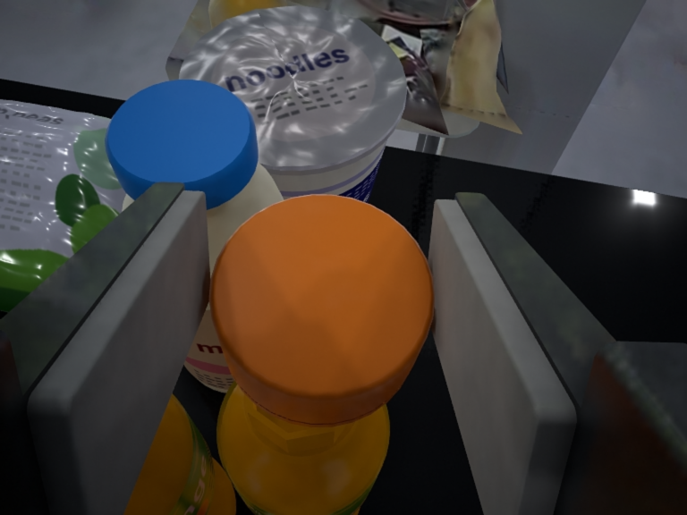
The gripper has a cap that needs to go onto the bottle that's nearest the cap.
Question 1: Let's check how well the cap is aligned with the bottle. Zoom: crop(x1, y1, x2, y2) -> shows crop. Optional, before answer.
crop(220, 150, 580, 510)
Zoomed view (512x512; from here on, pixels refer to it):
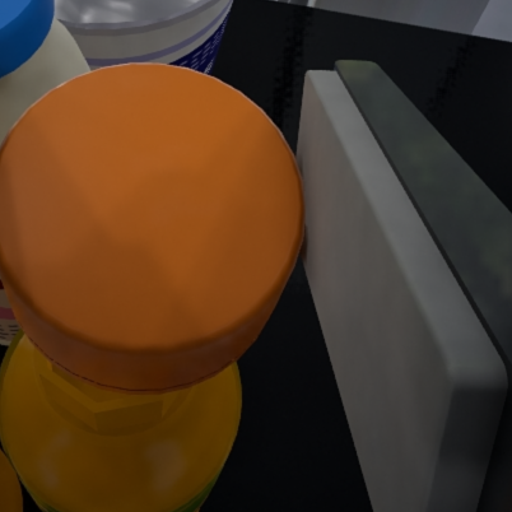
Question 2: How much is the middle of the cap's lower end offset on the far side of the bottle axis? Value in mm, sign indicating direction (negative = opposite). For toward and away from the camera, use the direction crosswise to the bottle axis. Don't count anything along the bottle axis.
-3.7
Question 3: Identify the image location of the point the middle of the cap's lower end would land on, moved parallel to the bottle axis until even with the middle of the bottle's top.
[141, 348]
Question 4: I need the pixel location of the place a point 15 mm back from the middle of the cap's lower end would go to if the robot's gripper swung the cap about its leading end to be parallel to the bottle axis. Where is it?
[144, 195]
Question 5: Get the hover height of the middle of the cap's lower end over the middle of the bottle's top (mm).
35.9 mm
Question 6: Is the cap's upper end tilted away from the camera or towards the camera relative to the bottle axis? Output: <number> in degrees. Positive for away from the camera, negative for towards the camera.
-3.2
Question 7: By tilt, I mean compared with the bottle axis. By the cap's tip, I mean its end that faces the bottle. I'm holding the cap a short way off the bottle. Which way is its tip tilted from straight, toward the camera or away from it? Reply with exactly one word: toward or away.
away
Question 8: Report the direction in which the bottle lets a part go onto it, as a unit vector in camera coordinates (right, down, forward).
[-0.04, 0.51, 0.86]
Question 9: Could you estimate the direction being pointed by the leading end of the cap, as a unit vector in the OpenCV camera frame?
[-0.06, 0.46, 0.89]
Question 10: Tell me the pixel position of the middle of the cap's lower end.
[143, 255]
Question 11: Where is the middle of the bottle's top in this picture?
[115, 326]
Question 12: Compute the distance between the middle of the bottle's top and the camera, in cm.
13.4 cm
